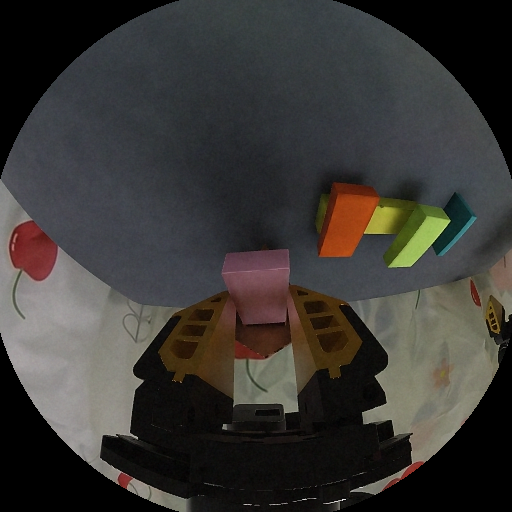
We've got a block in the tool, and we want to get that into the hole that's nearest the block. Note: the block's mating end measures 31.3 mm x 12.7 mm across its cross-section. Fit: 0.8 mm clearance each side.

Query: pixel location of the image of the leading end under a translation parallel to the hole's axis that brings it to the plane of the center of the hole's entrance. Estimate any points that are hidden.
(264,317)
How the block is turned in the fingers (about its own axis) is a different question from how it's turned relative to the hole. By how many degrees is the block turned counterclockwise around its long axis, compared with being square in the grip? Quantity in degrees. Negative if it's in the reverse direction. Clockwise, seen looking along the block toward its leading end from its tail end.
0
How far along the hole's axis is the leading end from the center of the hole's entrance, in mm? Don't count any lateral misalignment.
Can't tell exactly when looking along the axis: about 0 to 10 mm. A side view would help.
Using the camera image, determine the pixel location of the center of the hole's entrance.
(265,317)
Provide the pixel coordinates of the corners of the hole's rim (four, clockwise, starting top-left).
(243,308), (286,307), (287,326), (242,326)
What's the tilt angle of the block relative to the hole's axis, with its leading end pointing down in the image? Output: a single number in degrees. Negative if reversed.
+10
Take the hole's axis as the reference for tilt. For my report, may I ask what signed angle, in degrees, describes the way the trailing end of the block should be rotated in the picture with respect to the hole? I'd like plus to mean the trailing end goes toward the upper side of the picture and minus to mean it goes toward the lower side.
-10°
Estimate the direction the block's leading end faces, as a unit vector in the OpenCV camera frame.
[0.10, 0.68, 0.73]
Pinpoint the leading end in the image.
(264,316)
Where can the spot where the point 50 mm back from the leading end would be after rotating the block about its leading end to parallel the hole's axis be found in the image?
(260,291)
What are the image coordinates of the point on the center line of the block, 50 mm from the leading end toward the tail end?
(258,276)
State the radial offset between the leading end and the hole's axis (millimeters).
0.3 mm
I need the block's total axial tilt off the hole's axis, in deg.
10°
